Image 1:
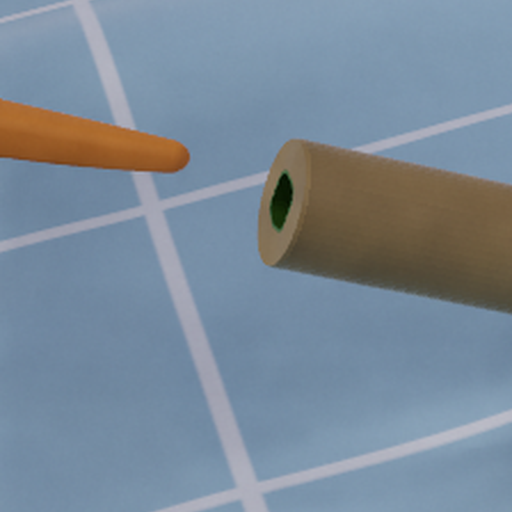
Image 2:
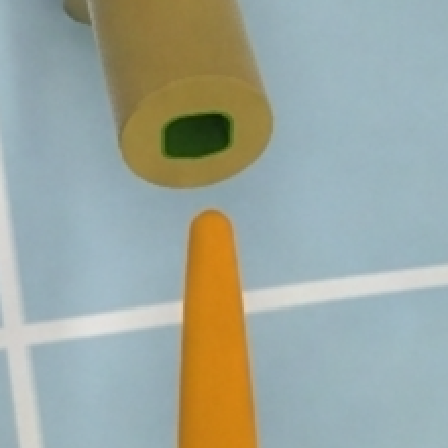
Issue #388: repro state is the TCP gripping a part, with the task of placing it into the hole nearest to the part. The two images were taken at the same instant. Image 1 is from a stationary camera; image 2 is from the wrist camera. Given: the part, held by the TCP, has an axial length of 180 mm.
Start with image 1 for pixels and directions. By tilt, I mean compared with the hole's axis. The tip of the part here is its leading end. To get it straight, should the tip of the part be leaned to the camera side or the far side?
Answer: Lean it 12° to the far side.
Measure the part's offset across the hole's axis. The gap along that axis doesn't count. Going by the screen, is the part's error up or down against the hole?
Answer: The error is up on the screen.
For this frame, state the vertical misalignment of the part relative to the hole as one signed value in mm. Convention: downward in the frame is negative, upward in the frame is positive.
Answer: +3 mm
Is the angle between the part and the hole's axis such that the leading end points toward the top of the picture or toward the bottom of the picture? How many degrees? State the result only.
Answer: 2° up
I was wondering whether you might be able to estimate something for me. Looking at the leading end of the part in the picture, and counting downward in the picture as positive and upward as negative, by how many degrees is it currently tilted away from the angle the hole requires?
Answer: -2°
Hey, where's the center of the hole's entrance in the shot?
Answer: (281, 202)
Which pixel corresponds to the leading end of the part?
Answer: (189, 160)
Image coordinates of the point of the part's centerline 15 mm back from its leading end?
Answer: (65, 137)
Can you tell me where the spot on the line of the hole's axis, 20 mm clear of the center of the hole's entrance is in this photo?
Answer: (124, 169)
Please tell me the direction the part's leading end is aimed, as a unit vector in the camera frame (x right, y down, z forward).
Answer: [0.95, 0.18, 0.25]
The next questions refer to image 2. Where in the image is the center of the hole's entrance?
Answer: (197, 136)
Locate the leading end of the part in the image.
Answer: (210, 212)
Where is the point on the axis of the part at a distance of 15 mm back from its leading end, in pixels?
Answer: (214, 346)
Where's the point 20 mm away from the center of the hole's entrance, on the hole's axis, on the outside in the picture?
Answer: (237, 287)
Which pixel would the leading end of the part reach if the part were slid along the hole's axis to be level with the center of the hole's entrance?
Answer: (187, 121)
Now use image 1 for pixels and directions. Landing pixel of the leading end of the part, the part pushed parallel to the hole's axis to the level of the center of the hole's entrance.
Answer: (286, 180)
